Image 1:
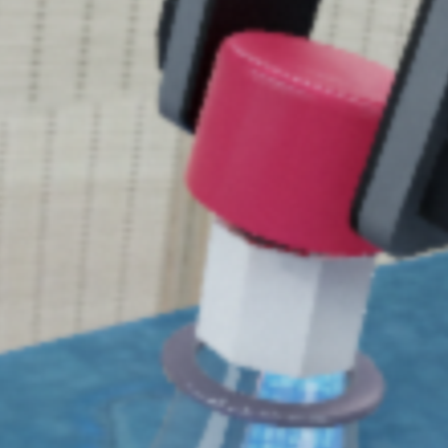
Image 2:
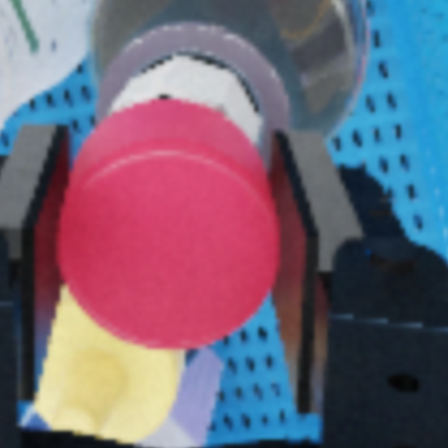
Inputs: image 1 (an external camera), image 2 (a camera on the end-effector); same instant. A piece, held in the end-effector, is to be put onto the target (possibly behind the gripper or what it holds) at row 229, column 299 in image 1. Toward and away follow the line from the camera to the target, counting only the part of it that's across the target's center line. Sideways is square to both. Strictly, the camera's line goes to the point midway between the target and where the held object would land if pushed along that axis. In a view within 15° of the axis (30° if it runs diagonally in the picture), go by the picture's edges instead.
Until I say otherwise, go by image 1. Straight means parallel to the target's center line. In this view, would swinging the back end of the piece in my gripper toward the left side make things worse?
No
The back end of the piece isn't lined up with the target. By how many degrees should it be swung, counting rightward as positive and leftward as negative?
-8°
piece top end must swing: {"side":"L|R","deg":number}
{"side":"L","deg":8}
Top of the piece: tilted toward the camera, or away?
Toward
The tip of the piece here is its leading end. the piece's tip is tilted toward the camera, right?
no
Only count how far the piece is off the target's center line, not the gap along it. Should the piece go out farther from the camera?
Yes
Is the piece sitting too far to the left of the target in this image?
Yes
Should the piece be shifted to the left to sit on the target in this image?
No
